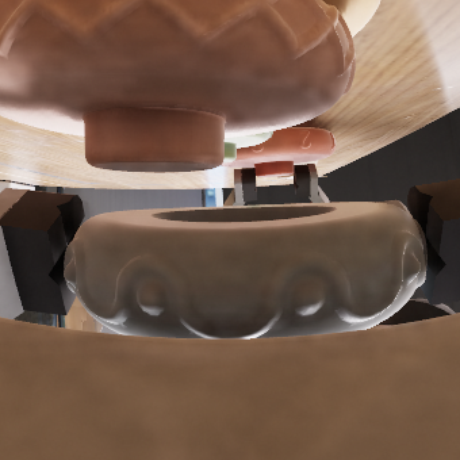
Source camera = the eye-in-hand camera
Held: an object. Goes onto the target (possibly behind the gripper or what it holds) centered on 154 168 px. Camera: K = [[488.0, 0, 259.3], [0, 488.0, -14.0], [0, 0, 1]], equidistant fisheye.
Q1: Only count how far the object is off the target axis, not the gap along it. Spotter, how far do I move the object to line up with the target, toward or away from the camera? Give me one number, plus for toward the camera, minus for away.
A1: -4.3 mm

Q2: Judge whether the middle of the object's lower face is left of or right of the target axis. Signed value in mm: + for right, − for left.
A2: 15.7

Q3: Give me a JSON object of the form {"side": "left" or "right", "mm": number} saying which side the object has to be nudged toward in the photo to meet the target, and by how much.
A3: {"side": "left", "mm": 15.7}

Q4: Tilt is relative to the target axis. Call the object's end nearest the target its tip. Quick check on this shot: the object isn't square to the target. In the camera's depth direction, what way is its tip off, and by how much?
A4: Toward the camera, 4°

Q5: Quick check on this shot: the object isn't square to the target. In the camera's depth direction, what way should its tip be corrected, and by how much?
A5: Away from the camera, 4°

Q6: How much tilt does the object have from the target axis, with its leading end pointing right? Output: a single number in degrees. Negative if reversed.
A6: 0

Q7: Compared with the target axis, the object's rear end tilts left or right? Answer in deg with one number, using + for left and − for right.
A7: 0
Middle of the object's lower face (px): [244, 213]
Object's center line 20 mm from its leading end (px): [249, 320]
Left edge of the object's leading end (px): [86, 212]
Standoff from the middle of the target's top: 8.9 mm
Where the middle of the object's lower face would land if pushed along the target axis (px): [241, 164]
